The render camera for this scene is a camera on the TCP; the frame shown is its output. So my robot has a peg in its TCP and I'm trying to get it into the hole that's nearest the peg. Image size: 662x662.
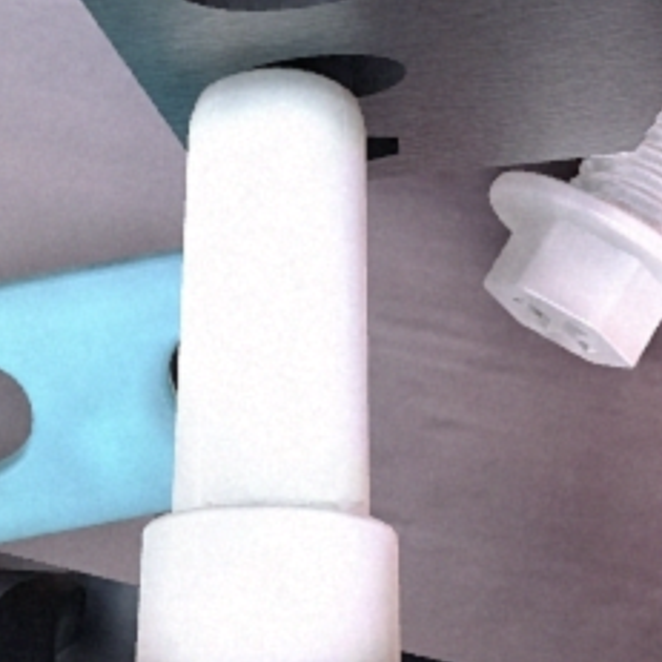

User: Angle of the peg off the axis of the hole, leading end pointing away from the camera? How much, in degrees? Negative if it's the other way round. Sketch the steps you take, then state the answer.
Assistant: If it were straight, the peg would be seen about 75° from end-on
It's seen about 63° from end-on
Its tail end leans 75 - 63 = 12° nearer to the camera, so its leading end points further from the camera
Answer: 12
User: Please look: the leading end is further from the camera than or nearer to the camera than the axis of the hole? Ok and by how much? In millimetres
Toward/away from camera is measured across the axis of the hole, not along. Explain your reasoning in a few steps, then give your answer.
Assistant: Leading end at [277, 97], hole at [314, 81]
Gap along the axis ≈ 1.8 mm
Pushed straight in, it lands at [275, 77]
Its miss has a component of 8.4 px nearer to the camera
Scale that way ≈ 3.2 px/mm
Offset = 8.4 / 3.2 = 2.6 mm
Answer: nearer, 2.6 mm
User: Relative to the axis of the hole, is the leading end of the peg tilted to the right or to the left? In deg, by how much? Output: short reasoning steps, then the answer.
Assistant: Leading end at [277, 97]
30 mm back along its center line: [271, 455]
If it were straight, that would be at [311, 465]
The difference has a component of 37.1 px to the left
At about 13.04 px/mm, that's 37.1 / 13.04 = 2.8 mm
Its tail end leans asin(2.8 / 30) = 5° that way, so its leading end points to the right
Answer: right, 5°
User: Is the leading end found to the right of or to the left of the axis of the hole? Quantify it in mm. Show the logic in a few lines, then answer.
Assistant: Leading end at [277, 97], hole at [314, 81]
Gap along the axis ≈ 1.8 mm
Pushed straight in, it lands at [275, 77]
Its miss has a component of 38.6 px to the left
Scale that way ≈ 11.9 px/mm
Offset = 38.6 / 11.9 = 3.2 mm
Answer: left, 3.2 mm
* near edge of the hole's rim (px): [313, 55]
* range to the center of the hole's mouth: 13.0 cm
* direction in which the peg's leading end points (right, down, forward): [0.02, -0.91, 0.42]
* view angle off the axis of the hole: 75°
